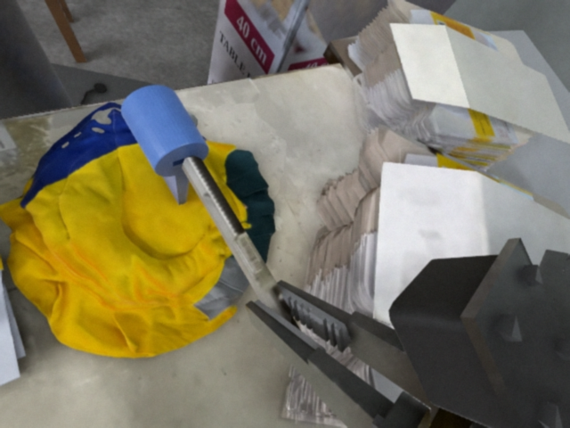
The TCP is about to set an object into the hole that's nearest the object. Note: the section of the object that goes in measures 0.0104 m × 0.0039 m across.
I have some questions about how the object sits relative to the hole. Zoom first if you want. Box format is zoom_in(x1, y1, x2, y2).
zoom_in(160, 100, 260, 200)
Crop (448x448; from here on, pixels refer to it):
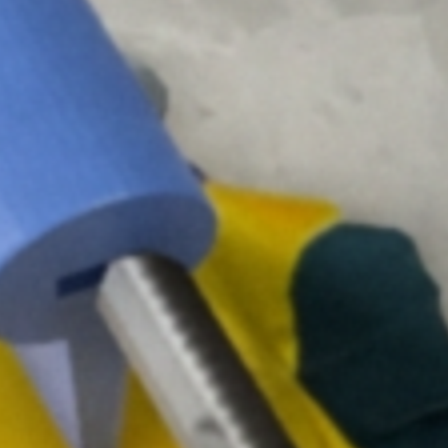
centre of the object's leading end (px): (130, 266)
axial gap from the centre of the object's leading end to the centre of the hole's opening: 0.8 mm
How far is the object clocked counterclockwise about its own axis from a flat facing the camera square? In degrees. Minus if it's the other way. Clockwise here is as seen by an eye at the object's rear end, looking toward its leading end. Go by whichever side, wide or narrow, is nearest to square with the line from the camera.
-24
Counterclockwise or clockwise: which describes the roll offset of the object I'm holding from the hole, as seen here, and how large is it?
Clockwise, 8°.
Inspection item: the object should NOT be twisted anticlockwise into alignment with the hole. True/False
False
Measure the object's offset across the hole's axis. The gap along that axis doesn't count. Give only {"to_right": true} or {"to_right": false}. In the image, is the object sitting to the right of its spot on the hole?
{"to_right": true}
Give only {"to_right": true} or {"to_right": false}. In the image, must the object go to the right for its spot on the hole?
{"to_right": false}
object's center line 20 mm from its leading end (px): (214, 407)
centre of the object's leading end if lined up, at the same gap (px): (106, 278)
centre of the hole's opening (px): (103, 272)
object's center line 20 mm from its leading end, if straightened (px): (216, 409)
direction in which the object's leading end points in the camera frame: [-0.53, -0.83, 0.14]
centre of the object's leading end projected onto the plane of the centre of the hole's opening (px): (126, 260)
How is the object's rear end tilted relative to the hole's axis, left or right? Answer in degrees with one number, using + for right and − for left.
0
